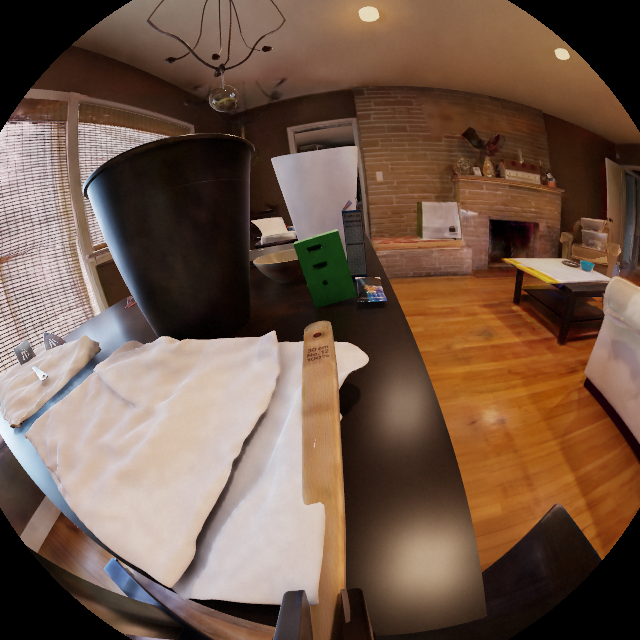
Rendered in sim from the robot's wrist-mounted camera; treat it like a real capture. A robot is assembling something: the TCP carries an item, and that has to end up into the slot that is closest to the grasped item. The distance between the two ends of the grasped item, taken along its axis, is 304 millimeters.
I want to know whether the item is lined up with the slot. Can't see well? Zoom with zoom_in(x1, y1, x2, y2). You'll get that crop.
zoom_in(230, 220, 420, 410)
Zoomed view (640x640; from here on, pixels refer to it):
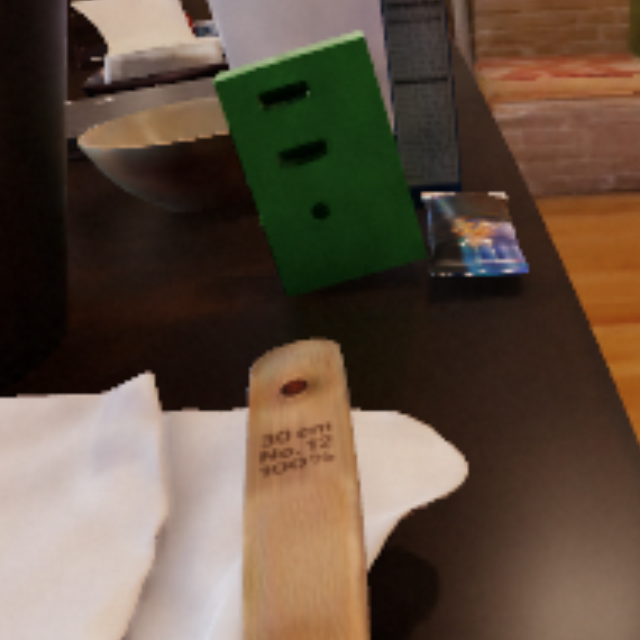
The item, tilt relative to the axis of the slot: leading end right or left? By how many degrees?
Left, 1.1°
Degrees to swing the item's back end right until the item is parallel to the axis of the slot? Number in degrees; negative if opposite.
-1.1
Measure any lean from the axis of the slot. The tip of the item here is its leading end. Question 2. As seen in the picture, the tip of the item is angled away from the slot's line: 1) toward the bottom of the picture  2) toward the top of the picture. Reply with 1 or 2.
2
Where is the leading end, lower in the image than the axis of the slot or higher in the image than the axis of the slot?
Lower
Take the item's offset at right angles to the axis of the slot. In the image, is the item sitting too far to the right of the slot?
No
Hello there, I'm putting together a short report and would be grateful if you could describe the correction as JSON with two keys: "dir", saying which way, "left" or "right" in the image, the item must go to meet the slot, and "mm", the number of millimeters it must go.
{"dir": "right", "mm": 2.8}
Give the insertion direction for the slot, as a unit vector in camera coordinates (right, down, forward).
[-0.01, -0.42, 0.91]
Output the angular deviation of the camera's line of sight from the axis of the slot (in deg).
12.9°
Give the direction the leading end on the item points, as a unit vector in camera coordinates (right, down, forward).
[-0.03, -0.48, 0.88]
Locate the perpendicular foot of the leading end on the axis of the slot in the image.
x=307, y=342
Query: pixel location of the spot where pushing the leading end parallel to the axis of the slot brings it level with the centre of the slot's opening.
x=296, y=161
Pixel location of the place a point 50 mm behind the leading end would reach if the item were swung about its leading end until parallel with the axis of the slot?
x=296, y=470
